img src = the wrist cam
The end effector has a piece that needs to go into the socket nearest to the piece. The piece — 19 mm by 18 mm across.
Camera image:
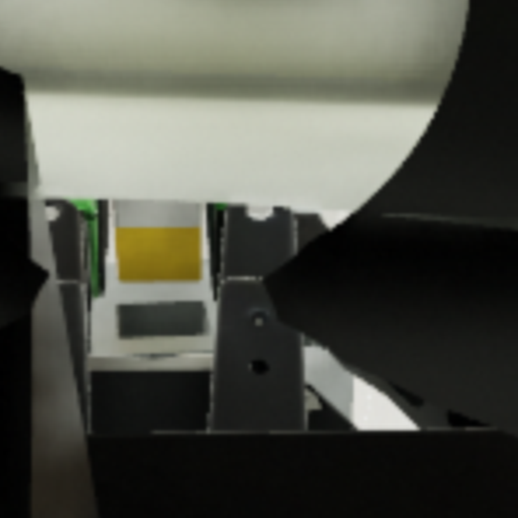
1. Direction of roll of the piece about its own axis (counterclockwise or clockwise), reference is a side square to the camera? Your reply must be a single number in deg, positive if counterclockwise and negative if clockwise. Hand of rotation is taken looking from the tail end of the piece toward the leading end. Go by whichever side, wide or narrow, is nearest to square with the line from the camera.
-2

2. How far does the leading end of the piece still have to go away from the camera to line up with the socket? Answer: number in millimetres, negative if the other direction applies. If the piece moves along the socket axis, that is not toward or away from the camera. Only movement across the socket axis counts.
-5.8

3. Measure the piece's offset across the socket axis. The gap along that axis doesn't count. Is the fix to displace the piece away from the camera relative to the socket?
No

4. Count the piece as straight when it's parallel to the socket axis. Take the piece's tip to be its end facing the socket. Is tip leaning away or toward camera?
toward

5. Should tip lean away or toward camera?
away

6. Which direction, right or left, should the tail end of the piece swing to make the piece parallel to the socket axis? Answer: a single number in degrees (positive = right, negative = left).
0

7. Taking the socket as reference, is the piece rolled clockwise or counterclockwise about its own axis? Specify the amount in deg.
5° clockwise

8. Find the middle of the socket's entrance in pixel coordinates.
(162, 318)

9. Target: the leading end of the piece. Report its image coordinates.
(160, 281)

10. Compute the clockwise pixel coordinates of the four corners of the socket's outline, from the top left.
(116, 303), (203, 300), (213, 334), (117, 338)

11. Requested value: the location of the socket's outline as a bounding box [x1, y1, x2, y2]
[116, 300, 213, 338]

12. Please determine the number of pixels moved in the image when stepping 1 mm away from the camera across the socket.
1.8

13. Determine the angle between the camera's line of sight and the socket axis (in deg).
67

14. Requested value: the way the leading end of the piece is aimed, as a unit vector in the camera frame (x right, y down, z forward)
[0.02, 0.99, 0.12]

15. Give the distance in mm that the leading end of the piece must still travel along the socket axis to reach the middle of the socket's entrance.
6.4 mm

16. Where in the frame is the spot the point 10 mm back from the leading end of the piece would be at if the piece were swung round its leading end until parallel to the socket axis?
(158, 239)

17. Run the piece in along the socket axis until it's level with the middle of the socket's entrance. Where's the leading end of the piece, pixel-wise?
(160, 308)
